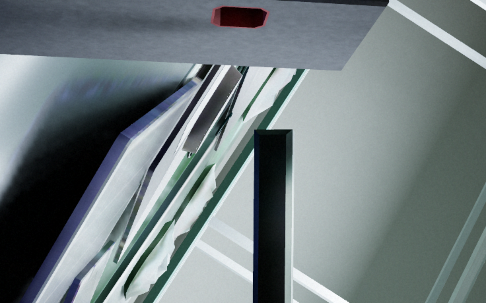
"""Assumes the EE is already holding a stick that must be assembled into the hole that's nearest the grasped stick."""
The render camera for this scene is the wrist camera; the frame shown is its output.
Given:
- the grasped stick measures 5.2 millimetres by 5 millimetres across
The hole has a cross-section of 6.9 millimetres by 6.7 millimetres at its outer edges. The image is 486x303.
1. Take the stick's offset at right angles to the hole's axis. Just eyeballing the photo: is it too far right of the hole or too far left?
It's too far right.

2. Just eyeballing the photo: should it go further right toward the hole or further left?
It should go further left.

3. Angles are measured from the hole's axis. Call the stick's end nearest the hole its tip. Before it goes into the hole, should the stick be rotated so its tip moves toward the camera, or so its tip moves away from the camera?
It should be rotated so its tip moves away from the camera.

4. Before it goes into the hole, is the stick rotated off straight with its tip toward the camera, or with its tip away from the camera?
It's rotated with its tip toward the camera.

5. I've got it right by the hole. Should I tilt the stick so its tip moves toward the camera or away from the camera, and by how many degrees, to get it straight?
Tip away from the camera, 9°

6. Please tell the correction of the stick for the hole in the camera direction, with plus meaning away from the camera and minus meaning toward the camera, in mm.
-4.0 mm
